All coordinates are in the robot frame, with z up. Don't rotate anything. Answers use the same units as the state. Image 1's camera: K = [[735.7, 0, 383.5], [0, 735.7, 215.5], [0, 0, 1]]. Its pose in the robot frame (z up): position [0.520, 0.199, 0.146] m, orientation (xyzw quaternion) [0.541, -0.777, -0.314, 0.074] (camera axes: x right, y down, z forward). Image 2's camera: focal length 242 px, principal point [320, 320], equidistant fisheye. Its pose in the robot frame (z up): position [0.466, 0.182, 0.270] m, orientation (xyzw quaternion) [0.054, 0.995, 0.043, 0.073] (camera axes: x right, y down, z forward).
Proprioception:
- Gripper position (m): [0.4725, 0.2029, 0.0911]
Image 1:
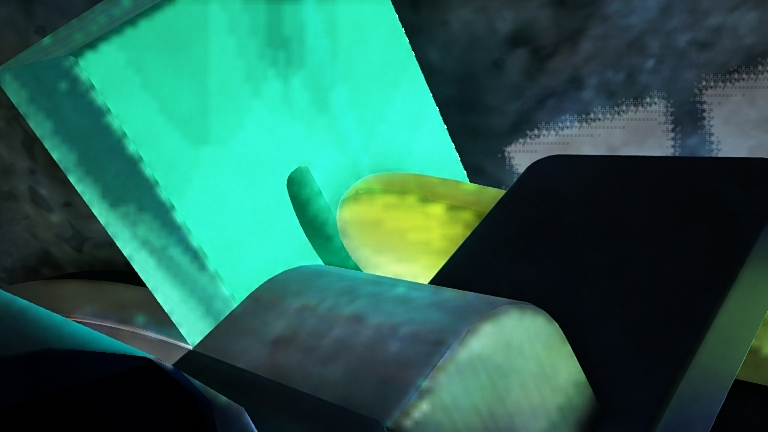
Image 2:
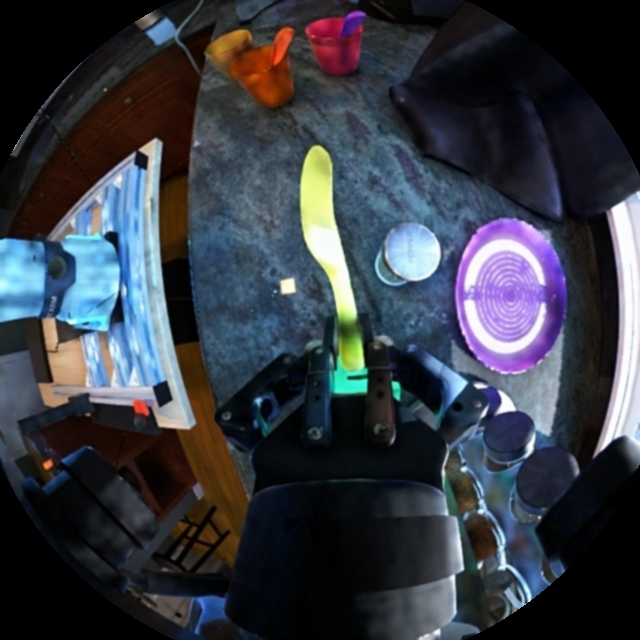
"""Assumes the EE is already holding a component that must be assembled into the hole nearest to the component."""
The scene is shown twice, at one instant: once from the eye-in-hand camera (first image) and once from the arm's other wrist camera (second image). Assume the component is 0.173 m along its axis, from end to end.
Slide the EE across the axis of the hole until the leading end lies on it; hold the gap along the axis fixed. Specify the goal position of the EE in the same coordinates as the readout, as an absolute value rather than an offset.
[0.4692, 0.2012, 0.0881]
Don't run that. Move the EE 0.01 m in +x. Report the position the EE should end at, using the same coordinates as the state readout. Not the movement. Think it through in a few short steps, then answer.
Now at [0.4725, 0.2029, 0.0911]
Move by [0.0100, 0.0000, 0.0000]
x: 0.4725 + 0.0100 = 0.4825
y: 0.2029 + 0.0000 = 0.2029
z: 0.0911 + 0.0000 = 0.0911
Final answer: [0.4825, 0.2029, 0.0911]
